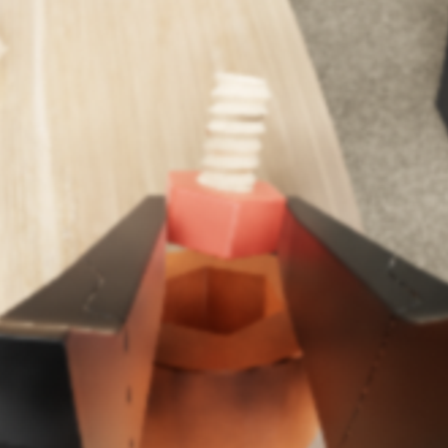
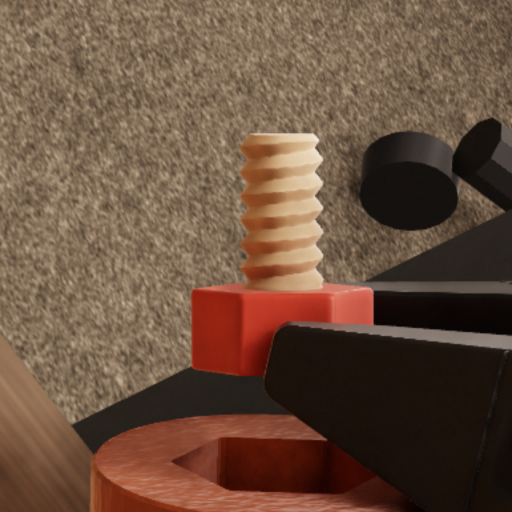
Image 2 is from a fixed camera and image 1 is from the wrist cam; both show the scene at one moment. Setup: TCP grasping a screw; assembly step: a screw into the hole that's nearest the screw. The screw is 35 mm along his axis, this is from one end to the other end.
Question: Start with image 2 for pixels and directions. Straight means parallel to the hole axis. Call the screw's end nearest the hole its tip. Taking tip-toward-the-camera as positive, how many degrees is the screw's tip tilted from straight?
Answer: 10 degrees
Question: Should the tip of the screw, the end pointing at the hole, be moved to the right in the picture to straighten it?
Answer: No
